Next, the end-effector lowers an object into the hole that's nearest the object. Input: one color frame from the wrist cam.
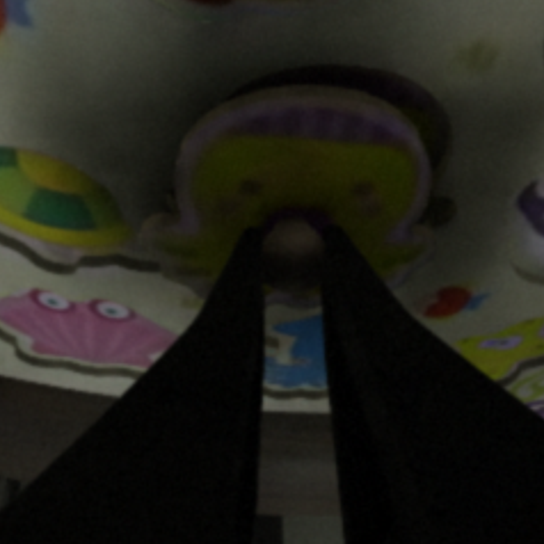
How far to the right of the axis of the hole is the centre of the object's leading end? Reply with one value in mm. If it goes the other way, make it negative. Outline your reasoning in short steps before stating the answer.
Leading end at (295, 216), hole at (321, 190)
Gap along the axis ≈ 6.0 mm
Pushed straight in, it lands at (294, 193)
Its miss has a component of 27.3 px to the left
Scale that way ≈ 5.01 px/mm
Offset = 27.3 / 5.01 = 5.4 mm
=> -5.4
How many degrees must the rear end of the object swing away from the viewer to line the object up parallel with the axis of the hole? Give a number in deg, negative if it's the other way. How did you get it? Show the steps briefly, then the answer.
Leading end at (295, 216)
10 mm back along its center line: (298, 254)
If it were straight, that would be at (297, 258)
The difference has a component of 3.1 px toward the viewer
At about 3.13 px/mm, that's 3.1 / 3.13 = 1.0 mm
Its rear end leans asin(1.0 / 10) = 6° that way, so its leading end points away from the viewer
=> 6
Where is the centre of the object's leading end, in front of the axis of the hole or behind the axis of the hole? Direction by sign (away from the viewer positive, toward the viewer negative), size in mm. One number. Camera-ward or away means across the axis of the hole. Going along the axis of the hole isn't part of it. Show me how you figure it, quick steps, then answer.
Leading end at (295, 216), hole at (321, 190)
Gap along the axis ≈ 6.0 mm
Pushed straight in, it lands at (294, 193)
Its miss has a component of 1.5 px away from the viewer
Scale that way ≈ 3.28 px/mm
Offset = 1.5 / 3.28 = 0.5 mm
=> 0.5
